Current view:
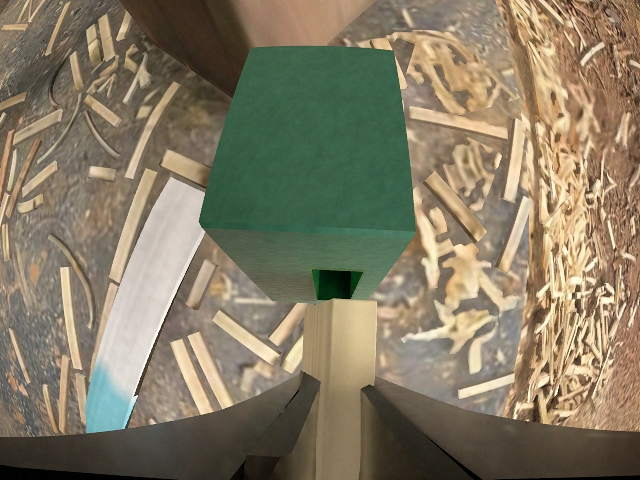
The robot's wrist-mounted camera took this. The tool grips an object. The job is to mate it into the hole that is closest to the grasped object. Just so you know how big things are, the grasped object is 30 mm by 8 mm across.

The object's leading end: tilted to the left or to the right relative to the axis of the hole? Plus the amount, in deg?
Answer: Left, 0.7 degrees
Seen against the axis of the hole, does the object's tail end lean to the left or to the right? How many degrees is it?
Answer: Right, 0.7 degrees
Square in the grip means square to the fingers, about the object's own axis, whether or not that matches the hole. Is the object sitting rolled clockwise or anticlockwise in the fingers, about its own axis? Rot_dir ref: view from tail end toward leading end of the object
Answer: Clockwise
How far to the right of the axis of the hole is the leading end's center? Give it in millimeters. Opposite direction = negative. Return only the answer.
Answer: -0.1
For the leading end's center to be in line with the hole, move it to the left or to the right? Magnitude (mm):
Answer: Right, 0.1 mm
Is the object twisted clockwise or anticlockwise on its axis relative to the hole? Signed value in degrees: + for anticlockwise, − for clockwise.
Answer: -12.7
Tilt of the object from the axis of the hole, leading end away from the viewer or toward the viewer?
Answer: Toward
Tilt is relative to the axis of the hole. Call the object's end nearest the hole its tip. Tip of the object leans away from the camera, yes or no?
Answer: No
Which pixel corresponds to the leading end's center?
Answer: (333, 305)
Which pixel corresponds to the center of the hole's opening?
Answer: (334, 288)
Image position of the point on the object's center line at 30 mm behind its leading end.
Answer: (327, 440)
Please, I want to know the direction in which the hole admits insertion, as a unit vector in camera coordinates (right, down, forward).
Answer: [0.06, -0.93, 0.35]
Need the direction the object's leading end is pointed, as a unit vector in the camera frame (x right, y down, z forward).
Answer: [0.05, -0.96, 0.28]
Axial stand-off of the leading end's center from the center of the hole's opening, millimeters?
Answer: 3.6 mm
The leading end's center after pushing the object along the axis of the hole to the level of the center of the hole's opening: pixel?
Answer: (334, 288)
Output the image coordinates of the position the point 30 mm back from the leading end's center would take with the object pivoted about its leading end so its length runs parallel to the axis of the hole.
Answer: (325, 443)
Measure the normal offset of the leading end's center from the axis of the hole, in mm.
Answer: 0.2 mm
